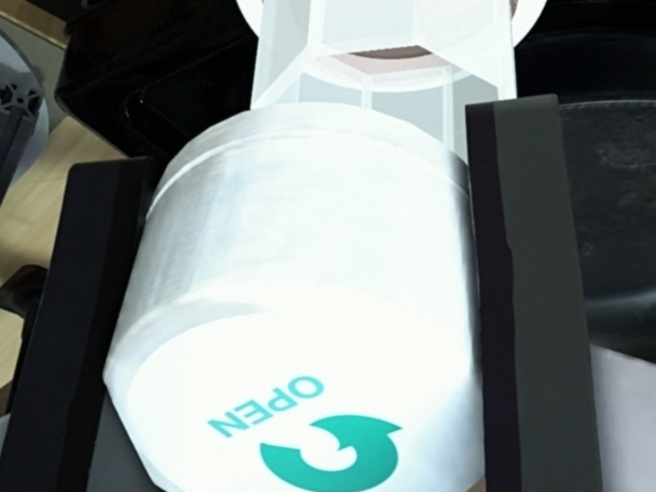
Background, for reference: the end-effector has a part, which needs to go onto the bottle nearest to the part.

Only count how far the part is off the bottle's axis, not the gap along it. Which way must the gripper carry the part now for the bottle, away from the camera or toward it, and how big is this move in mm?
Toward the camera, 4.8 mm.

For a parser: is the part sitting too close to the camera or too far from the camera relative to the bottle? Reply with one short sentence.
It is too far from the camera.

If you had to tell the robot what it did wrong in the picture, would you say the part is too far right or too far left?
I'd say it's too far left.

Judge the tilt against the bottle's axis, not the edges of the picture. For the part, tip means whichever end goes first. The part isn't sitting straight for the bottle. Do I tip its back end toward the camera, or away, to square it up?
Away

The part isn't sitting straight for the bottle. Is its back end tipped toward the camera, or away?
Toward
